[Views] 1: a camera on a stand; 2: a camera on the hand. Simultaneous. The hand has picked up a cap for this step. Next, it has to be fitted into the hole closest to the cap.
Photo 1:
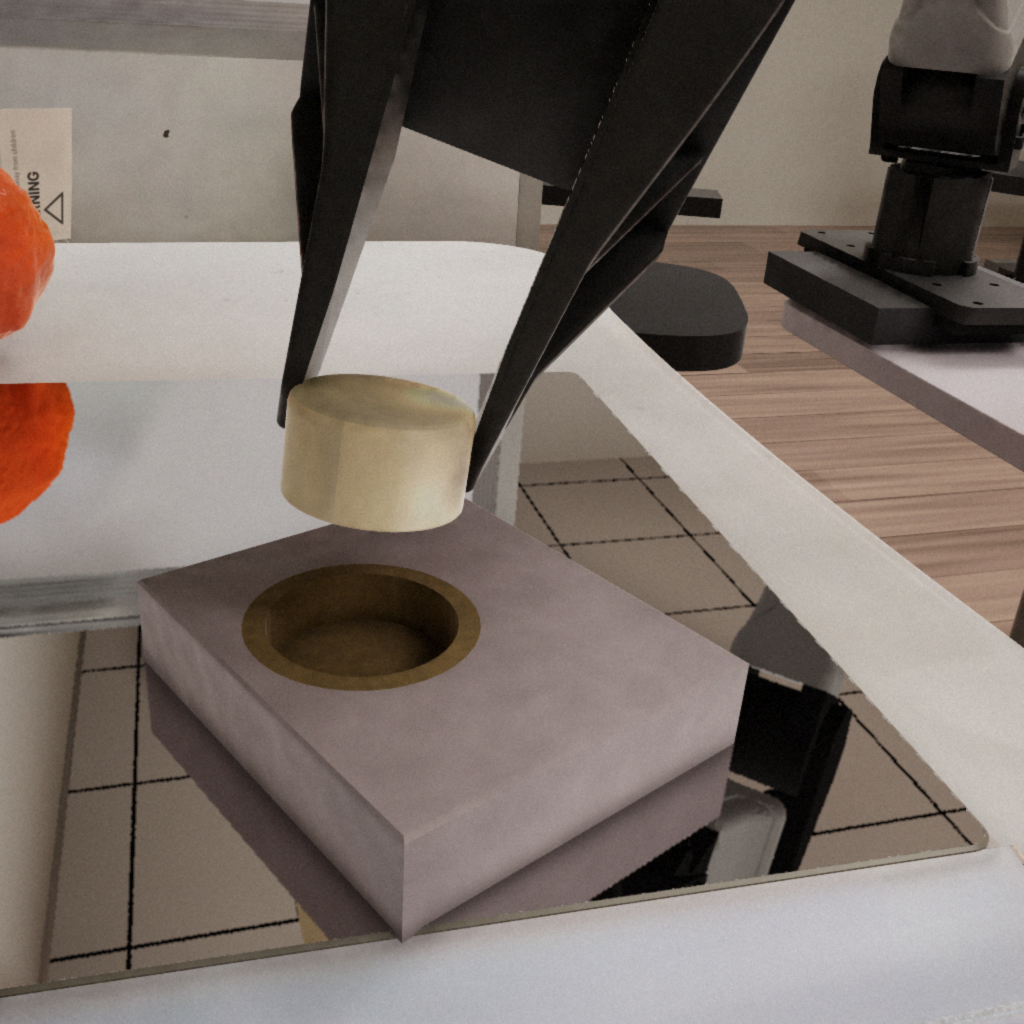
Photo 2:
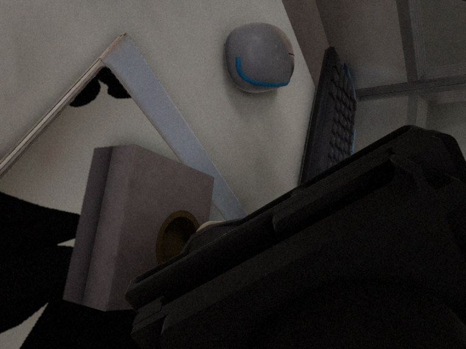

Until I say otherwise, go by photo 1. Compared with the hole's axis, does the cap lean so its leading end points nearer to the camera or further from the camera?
Nearer
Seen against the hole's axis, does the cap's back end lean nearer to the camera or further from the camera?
Further
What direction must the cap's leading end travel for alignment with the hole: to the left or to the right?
Left
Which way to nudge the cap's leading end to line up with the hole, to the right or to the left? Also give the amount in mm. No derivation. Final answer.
Left, 1.5 mm
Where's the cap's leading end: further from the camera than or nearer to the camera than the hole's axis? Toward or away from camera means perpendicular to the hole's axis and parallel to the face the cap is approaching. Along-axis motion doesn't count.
Further
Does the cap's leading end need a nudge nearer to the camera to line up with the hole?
Yes
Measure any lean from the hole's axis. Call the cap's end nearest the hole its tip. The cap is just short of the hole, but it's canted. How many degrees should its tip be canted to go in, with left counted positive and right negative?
-6°
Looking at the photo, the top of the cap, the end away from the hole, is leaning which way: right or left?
right
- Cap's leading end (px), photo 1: (372, 496)
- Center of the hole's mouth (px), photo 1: (362, 621)
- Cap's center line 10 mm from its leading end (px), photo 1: (379, 439)
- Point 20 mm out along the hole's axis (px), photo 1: (363, 517)
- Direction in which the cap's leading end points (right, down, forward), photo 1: [-0.16, 0.92, 0.35]
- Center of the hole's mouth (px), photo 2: (180, 244)
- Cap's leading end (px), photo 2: (210, 248)
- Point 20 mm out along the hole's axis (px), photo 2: (207, 247)
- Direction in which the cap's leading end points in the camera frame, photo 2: [-0.76, 0.05, 0.64]
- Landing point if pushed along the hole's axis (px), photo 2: (178, 244)
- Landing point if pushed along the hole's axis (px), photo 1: (371, 617)
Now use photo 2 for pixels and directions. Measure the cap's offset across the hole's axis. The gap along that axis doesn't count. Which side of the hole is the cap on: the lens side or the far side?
the lens side
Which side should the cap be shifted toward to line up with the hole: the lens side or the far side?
the far side
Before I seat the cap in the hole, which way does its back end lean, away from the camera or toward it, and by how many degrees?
Toward the camera, by 7 degrees.
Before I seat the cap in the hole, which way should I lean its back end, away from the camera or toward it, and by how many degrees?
Away from the camera, by 7 degrees.
